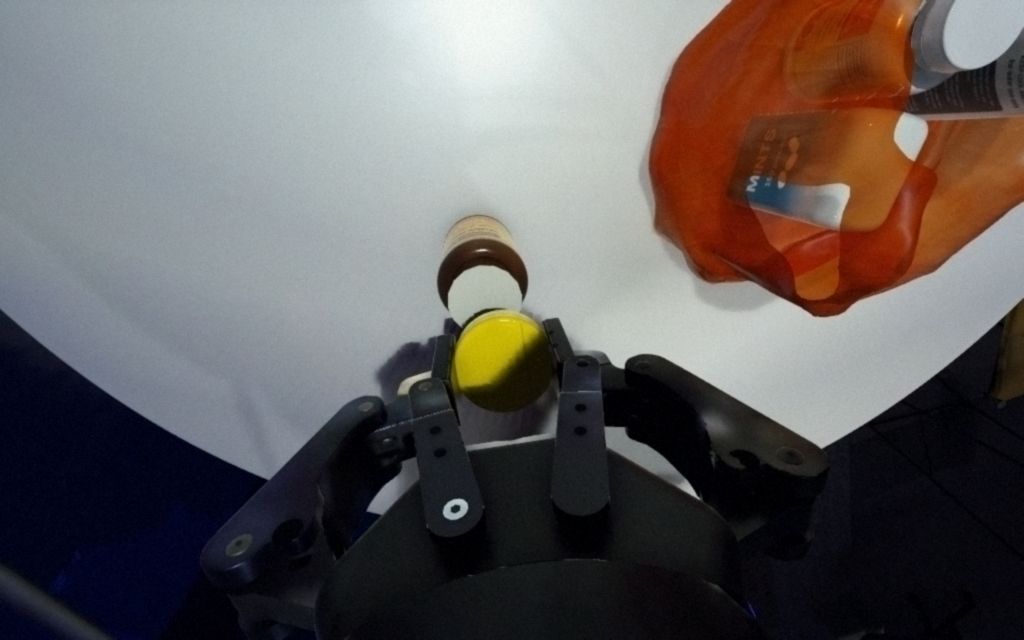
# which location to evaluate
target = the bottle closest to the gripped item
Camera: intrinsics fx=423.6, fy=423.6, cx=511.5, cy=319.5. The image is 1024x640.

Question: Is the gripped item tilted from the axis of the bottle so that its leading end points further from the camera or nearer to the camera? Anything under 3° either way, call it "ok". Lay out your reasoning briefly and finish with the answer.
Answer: Leading end at (502, 355)
10 mm back along its center line: (503, 363)
If it were straight, that would be at (504, 367)
The difference has a component of 4.3 px nearer to the camera
At about 2.16 px/mm, that's 4.3 / 2.16 = 2.0 mm
Its rear end leans asin(2.0 / 10) = 12° that way, so its leading end points further from the camera
=> Further
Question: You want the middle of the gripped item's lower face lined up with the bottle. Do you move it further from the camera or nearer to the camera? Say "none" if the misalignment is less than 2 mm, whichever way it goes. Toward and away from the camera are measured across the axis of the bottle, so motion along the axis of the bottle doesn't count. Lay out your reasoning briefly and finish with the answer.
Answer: Leading end at (502, 355), bottle at (485, 301)
Gap along the axis ≈ 36.5 mm
Pushed straight on, it lands at (497, 321)
Its miss has a component of 21.3 px further from the camera
Scale that way ≈ 1.85 px/mm
Offset = 21.3 / 1.85 = 11.5 mm
=> Nearer
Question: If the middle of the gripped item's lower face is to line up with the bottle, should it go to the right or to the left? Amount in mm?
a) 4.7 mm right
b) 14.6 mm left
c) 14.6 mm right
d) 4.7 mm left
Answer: d
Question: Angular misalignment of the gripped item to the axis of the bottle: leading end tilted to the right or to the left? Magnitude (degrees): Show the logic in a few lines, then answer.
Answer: Leading end at (502, 355)
10 mm back along its center line: (503, 363)
If it were straight, that would be at (504, 367)
The difference has a component of 0.5 px to the left
At about 2.48 px/mm, that's 0.5 / 2.48 = 0.2 mm
Its rear end leans asin(0.2 / 10) = 1° that way, so its leading end points to the right
=> Right, 1°
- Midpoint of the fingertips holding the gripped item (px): (501, 346)
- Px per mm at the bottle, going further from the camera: 1.9
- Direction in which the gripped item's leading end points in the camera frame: [-0.05, -0.21, 0.98]
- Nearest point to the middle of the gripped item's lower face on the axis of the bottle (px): (488, 333)
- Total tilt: 12°
